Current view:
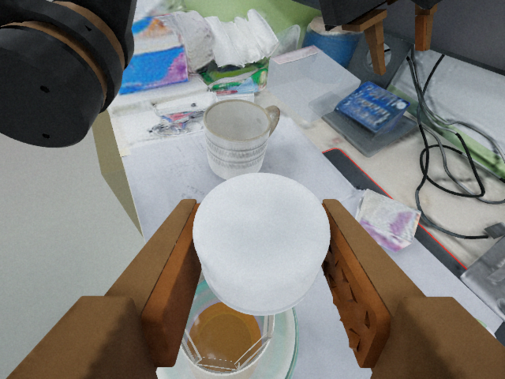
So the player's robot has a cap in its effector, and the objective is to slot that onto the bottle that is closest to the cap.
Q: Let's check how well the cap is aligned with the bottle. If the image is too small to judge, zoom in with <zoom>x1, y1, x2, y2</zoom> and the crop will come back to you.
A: <zoom>50, 89, 340, 379</zoom>
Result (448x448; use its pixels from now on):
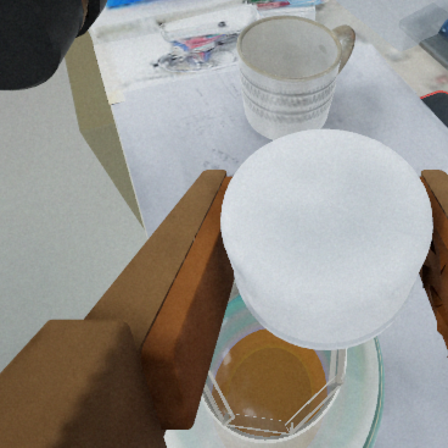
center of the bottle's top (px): [272, 336]
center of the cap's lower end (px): [324, 251]
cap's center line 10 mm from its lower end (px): [325, 221]
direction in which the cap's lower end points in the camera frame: [0.01, 0.66, 0.75]
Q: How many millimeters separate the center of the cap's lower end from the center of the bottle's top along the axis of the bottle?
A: Unclear from nearly end-on: about 0 to 10 mm. A side view would settle it.
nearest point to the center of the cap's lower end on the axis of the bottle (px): [272, 331]
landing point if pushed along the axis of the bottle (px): [321, 260]
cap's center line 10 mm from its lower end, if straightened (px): [333, 226]
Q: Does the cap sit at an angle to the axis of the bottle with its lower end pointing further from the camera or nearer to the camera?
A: nearer
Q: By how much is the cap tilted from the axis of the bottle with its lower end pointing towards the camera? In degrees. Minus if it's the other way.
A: +2.6
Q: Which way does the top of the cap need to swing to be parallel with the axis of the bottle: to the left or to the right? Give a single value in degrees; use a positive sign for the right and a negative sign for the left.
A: +7.4
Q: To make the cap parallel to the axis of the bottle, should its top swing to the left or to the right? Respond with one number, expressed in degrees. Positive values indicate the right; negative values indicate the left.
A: +7.4
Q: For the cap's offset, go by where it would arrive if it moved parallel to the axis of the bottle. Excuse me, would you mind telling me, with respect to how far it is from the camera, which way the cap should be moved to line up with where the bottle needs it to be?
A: Nearer the camera
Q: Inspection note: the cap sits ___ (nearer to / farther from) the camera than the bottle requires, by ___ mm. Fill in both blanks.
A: Farther from, 14.1 mm
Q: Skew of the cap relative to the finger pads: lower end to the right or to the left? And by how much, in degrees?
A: 0.4° right
